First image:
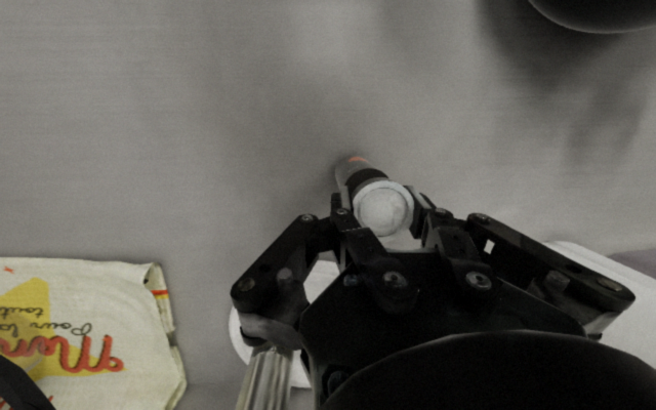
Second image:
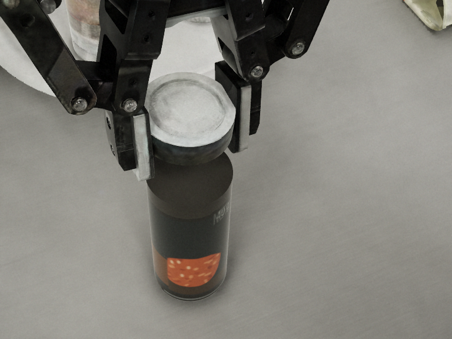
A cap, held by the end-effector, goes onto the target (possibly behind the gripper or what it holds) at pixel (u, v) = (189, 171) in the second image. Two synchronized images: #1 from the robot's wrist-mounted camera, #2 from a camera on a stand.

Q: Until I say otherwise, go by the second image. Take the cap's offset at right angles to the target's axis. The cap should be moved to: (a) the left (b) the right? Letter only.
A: b

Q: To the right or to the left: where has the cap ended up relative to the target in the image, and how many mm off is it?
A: To the left, 1.6 mm

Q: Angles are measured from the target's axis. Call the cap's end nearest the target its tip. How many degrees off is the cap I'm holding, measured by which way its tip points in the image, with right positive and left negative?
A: -4°
